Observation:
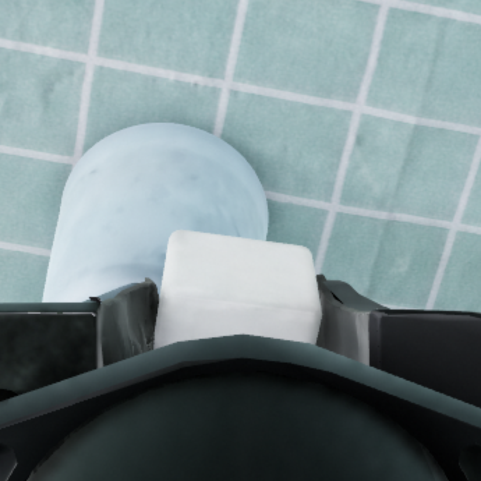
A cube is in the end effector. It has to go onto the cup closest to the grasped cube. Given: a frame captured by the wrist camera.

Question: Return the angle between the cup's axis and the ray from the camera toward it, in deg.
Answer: 39°
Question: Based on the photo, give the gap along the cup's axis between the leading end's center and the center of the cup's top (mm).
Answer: 14.8 mm
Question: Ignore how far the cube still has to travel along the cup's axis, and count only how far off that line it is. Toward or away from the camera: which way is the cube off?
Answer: Toward the camera
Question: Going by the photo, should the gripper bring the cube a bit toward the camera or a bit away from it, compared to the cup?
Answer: A bit away from the camera, 34.4 mm.
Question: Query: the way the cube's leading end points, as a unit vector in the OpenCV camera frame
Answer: [-0.03, -0.33, 0.94]
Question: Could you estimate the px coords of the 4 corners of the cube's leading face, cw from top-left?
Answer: (172, 225), (311, 243), (285, 361), (154, 345)
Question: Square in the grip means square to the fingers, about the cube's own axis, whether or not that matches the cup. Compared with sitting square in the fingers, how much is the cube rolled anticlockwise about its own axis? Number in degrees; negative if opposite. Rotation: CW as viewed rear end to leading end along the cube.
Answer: -8
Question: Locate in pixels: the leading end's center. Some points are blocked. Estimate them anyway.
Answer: (231, 295)
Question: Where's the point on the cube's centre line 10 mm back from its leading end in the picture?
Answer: (231, 321)
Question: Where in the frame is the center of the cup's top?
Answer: (139, 366)
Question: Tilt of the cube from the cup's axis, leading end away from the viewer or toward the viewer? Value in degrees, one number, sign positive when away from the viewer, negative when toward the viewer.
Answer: 0
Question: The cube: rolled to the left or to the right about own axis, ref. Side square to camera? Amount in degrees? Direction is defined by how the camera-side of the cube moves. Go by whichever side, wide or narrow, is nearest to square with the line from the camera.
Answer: right, 9°
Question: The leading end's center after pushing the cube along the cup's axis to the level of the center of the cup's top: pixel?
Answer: (231, 262)
